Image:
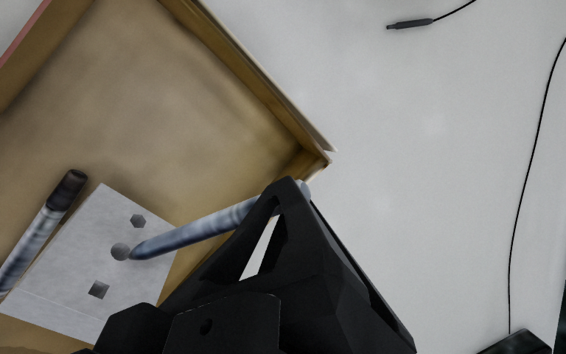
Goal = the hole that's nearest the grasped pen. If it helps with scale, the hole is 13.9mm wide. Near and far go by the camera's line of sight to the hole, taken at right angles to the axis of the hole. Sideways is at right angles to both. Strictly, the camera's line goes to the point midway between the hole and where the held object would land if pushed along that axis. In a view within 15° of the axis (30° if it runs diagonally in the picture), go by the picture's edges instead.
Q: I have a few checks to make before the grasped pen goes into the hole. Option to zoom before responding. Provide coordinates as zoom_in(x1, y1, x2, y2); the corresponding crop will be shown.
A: zoom_in(90, 200, 190, 300)
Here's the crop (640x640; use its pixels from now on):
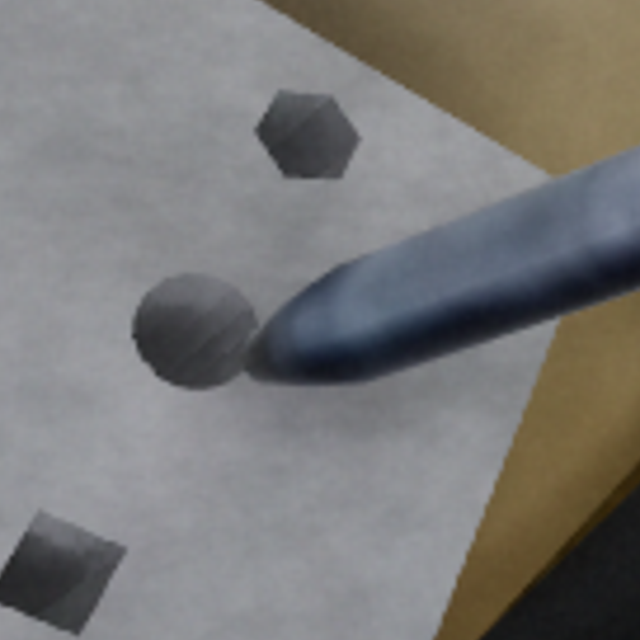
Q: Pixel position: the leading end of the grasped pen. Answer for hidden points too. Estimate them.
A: (269, 355)
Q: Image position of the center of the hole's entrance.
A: (197, 330)
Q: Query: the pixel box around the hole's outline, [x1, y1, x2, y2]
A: [132, 273, 259, 390]
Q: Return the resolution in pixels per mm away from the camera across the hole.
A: 8.5
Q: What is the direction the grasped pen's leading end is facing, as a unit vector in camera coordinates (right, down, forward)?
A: [-0.81, 0.34, 0.48]
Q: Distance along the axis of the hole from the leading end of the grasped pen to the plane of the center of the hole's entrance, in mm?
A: 9.0 mm
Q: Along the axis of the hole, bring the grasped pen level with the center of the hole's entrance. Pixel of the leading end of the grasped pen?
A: (231, 385)
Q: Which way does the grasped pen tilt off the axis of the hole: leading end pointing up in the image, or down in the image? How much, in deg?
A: Up, 10.4 deg
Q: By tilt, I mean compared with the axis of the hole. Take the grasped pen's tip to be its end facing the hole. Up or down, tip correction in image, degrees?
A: Down 10.4°
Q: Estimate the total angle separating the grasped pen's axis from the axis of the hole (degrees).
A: 10.8 deg
